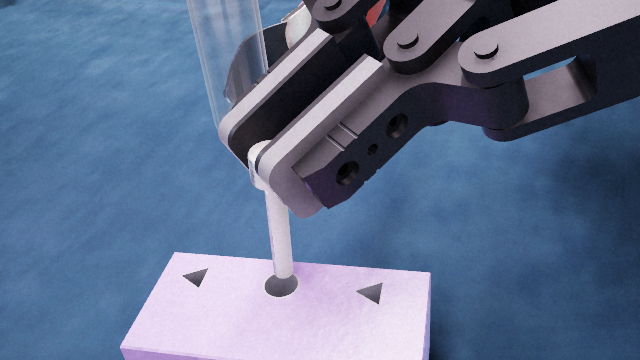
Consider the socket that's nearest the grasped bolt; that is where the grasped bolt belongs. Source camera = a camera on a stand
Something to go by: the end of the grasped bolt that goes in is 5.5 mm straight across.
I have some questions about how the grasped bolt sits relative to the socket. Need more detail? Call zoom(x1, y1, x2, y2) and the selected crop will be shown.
zoom(200, 180, 350, 330)
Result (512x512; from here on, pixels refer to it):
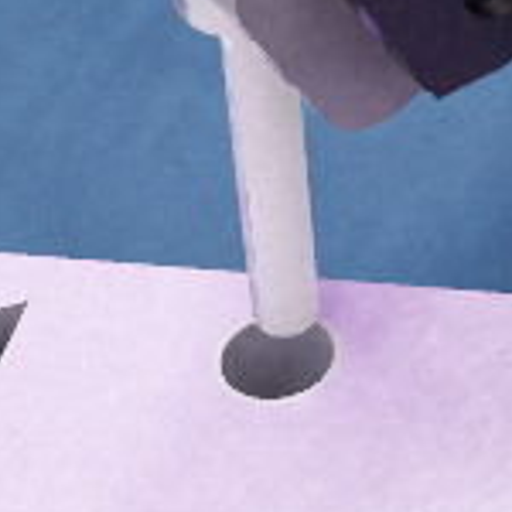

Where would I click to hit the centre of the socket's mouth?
(277, 356)

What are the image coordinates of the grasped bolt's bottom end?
(286, 314)

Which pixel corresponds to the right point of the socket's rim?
(334, 345)

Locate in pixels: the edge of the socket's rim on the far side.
(270, 316)

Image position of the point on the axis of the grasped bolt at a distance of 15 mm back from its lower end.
(272, 182)

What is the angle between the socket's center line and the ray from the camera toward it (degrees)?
45

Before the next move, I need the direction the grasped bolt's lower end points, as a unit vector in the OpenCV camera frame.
[0.04, 0.79, 0.61]

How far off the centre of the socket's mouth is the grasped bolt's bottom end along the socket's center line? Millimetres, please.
0.9 mm

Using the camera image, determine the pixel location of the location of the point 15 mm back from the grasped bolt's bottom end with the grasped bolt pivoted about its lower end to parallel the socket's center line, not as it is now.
(261, 179)

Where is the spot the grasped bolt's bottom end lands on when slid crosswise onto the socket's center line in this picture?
(275, 348)

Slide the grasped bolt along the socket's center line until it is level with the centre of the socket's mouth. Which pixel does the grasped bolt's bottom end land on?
(287, 322)

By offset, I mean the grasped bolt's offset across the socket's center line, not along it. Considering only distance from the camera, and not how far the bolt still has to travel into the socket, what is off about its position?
It is too far from the camera

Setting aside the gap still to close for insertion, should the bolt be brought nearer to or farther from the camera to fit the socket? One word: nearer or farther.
nearer

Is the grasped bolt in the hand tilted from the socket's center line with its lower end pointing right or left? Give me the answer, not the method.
Left

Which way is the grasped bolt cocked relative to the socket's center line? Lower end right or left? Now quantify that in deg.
3° left
